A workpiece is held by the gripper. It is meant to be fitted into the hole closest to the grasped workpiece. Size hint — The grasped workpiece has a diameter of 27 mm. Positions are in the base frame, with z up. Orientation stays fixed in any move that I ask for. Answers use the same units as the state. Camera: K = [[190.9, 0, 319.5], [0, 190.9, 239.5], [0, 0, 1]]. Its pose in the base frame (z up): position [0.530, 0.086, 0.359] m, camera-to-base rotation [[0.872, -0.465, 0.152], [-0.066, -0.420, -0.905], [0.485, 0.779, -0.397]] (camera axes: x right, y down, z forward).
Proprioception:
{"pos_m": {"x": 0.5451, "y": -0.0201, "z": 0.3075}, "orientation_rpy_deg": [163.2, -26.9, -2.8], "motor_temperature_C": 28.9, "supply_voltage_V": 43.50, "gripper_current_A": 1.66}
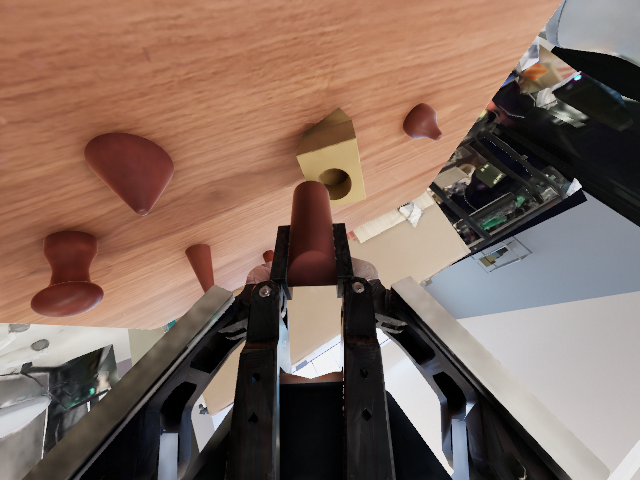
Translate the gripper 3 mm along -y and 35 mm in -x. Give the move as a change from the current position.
{"x": -0.0350, "y": -0.0030, "z": 0.0000}
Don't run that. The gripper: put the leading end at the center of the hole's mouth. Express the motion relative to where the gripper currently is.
{"x": 0.0212, "y": -0.0030, "z": -0.0024}
